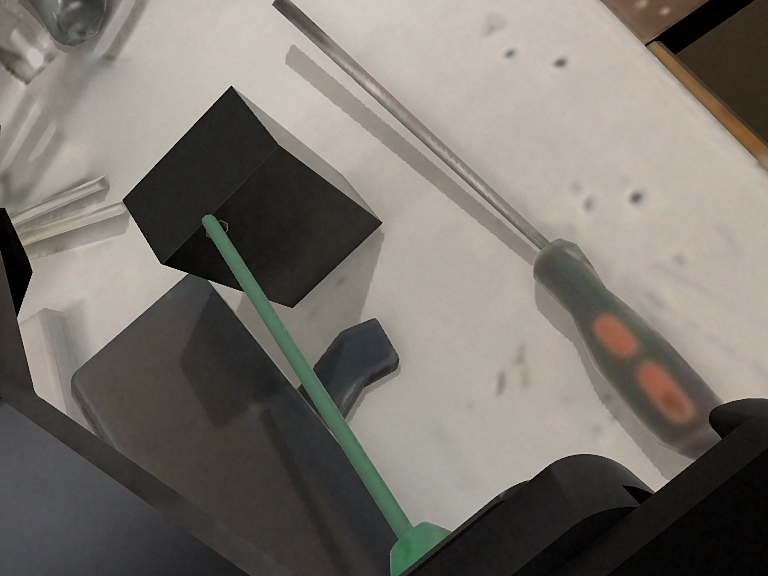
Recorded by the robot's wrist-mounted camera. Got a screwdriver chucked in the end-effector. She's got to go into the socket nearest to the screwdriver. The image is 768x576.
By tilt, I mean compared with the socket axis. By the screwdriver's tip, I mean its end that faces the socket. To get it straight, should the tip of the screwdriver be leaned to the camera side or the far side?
Lean it 11° to the camera side.

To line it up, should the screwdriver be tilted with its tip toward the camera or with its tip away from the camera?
Tilt it 11° with its tip toward the camera.

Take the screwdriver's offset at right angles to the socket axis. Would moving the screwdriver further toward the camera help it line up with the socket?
No

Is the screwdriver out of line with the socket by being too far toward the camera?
Yes

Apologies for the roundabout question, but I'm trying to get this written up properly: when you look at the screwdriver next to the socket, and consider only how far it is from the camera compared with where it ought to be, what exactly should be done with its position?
Move it farther from the camera
